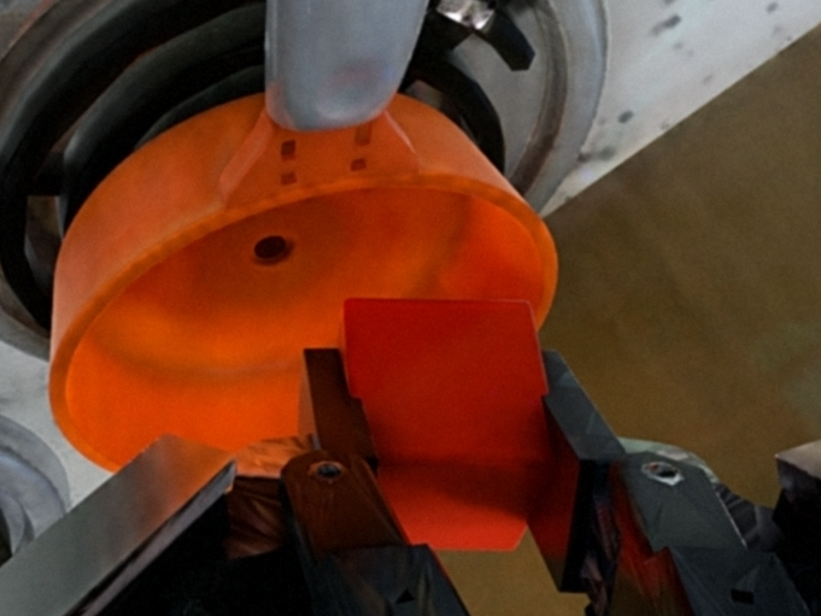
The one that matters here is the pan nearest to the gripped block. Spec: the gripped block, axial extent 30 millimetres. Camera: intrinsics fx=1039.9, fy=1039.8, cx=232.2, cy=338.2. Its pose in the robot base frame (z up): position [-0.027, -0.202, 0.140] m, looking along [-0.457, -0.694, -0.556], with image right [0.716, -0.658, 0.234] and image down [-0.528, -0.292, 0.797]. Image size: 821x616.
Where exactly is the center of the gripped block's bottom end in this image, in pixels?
[421, 350]
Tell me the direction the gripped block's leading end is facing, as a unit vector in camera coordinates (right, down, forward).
[0.01, -0.81, 0.59]
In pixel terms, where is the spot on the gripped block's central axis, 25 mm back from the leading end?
[438, 482]
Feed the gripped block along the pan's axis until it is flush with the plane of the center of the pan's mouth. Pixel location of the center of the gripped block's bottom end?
[410, 322]
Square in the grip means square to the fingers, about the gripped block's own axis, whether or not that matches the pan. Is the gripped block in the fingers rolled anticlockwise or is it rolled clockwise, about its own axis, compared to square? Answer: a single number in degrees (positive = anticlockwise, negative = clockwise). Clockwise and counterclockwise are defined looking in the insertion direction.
0
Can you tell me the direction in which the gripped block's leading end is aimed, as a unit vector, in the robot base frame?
[0.16, -0.18, -0.97]
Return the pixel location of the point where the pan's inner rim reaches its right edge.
[544, 269]
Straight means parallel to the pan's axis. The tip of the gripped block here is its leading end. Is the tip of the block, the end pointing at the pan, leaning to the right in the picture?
Yes
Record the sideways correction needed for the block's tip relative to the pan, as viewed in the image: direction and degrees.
Left, 13°
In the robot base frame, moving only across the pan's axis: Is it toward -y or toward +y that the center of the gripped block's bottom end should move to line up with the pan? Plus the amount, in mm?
+y, 9 mm
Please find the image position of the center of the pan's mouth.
[309, 356]
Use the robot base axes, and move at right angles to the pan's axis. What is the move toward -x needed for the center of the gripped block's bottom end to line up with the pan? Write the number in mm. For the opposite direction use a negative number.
16
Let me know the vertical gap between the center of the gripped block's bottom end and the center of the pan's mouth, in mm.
6 mm
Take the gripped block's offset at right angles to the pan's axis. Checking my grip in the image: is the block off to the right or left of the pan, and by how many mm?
Right, 18 mm
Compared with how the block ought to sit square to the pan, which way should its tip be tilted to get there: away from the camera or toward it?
Toward it
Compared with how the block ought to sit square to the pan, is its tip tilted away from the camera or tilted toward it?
Away from the camera
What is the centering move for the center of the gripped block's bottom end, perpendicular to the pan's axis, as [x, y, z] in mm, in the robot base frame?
[-15.9, 8.7, 0.0]
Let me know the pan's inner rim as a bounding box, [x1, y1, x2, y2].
[67, 186, 542, 477]
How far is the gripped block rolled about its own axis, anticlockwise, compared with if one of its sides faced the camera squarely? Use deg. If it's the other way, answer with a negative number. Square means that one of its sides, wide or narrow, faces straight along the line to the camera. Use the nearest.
-14
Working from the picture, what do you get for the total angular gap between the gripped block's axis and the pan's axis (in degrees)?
14°
